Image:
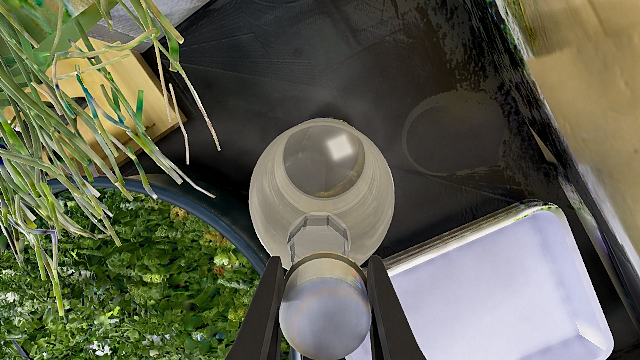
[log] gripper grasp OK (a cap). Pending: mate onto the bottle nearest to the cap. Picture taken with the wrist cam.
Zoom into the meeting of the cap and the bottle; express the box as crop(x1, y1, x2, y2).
crop(220, 160, 420, 360)
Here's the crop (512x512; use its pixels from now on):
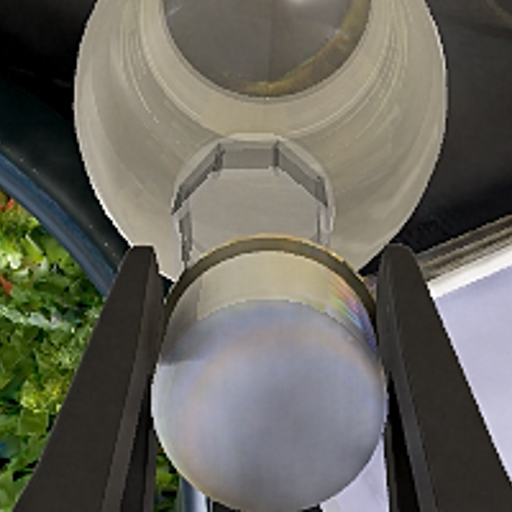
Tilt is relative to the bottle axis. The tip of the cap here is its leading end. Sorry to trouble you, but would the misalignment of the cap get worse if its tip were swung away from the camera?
Yes
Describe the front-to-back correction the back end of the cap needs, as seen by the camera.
Leaning away from the camera
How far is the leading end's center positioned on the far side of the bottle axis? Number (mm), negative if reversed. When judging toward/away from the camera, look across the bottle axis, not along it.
11.2
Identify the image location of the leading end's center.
[270, 343]
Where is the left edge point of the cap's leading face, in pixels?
[156, 339]
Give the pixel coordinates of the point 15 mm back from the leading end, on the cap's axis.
[269, 396]
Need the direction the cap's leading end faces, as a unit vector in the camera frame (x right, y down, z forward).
[0.02, -0.13, 0.99]
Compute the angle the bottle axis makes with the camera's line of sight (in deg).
23°
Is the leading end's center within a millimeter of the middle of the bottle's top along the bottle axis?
no
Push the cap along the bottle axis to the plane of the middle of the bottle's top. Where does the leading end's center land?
[270, 313]
